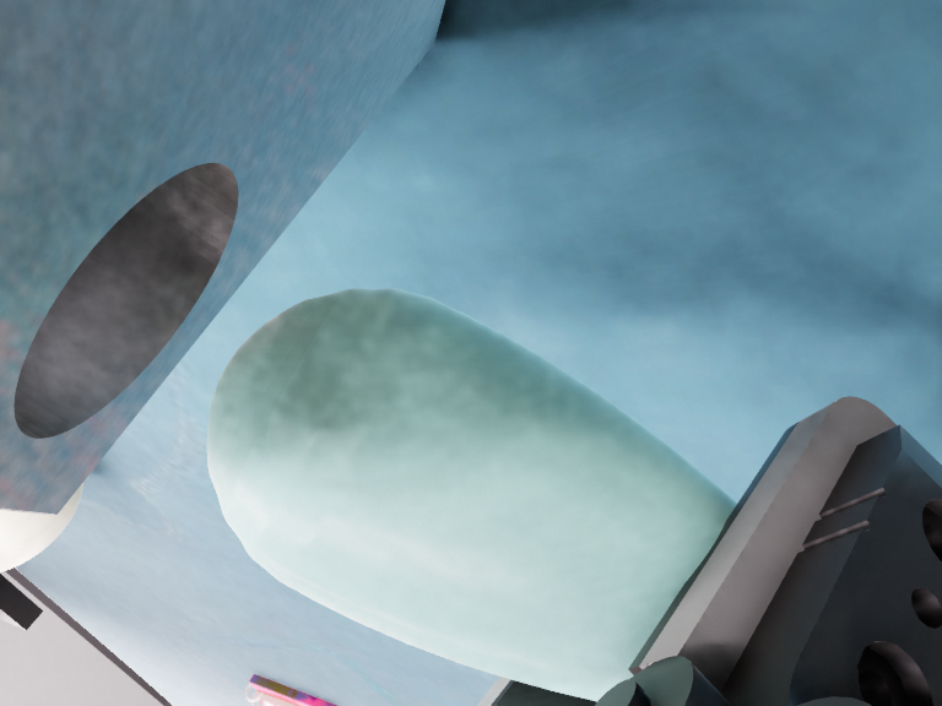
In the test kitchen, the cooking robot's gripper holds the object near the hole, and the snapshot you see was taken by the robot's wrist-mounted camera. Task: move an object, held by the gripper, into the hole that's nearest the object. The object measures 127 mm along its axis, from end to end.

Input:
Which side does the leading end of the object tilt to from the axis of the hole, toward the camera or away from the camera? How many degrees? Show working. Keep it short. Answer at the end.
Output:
If it were straight, the object would be seen about 79° from end-on
It's seen about 82° from end-on
Its tail end leans 82 - 79 = 3° away from the camera, so its leading end points toward the camera
=> Toward, 3°
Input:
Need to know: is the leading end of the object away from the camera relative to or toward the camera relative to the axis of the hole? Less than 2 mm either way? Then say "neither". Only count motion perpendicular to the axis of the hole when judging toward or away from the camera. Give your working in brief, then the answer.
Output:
Leading end at (225, 369), hole at (139, 303)
Gap along the axis ≈ 12.3 mm
Pushed straight in, it lands at (116, 297)
Its miss has a component of 21.8 px toward the camera
Scale that way ≈ 3.56 px/mm
Offset = 21.8 / 3.56 = 6.1 mm
=> Toward
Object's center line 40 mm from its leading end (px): (582, 553)
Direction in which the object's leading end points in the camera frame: [-0.87, -0.47, -0.13]
